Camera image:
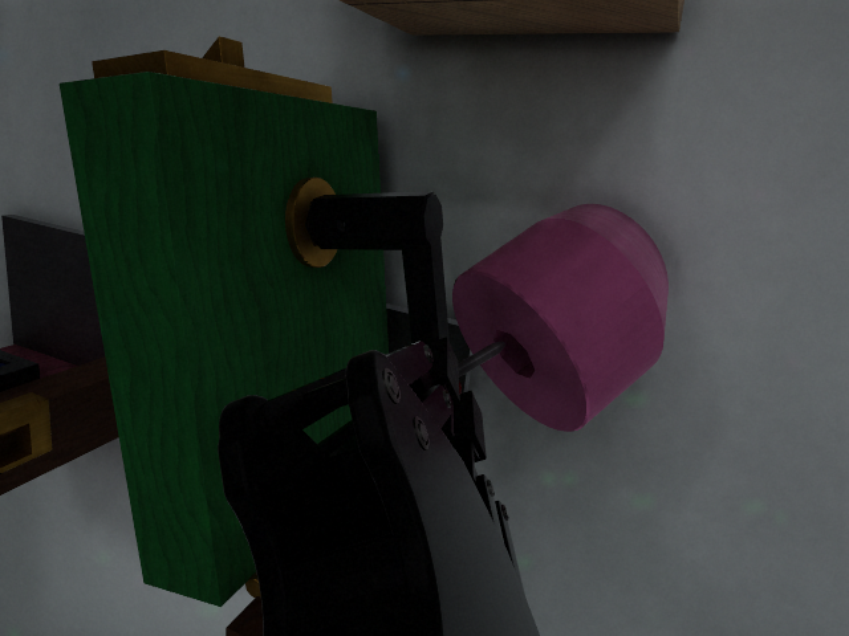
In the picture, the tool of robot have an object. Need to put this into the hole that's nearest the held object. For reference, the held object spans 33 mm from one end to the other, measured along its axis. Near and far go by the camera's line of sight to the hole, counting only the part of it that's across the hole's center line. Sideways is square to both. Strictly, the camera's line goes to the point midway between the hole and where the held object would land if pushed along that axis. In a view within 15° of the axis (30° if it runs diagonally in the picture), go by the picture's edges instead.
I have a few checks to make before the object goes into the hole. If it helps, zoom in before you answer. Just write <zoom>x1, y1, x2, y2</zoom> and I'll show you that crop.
<zoom>440, 260, 580, 400</zoom>
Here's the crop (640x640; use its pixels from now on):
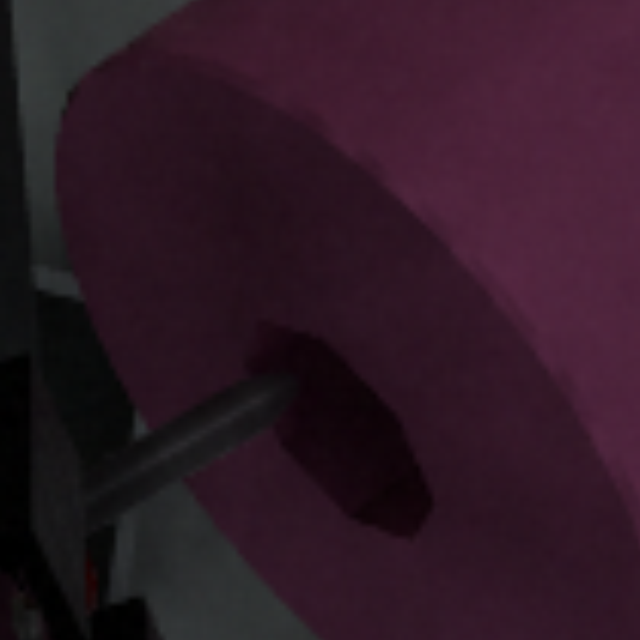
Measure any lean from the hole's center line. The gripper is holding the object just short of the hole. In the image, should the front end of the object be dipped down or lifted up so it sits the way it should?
up
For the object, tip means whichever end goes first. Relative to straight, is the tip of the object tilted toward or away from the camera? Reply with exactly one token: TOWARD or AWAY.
TOWARD
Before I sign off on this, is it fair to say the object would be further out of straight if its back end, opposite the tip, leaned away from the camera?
Yes
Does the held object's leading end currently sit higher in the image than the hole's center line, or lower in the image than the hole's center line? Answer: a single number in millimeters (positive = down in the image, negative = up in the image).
-4
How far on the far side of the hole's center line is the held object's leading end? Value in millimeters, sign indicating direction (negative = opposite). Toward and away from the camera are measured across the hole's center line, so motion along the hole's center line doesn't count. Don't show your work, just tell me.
-8
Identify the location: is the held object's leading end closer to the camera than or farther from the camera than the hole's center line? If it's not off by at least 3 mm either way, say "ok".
closer
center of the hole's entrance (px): (335, 430)
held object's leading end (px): (296, 379)
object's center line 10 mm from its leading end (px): (154, 462)
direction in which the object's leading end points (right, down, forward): [0.85, -0.49, 0.19]
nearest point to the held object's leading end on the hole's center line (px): (296, 460)
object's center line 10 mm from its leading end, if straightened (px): (170, 473)
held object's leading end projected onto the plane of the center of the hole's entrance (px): (337, 348)
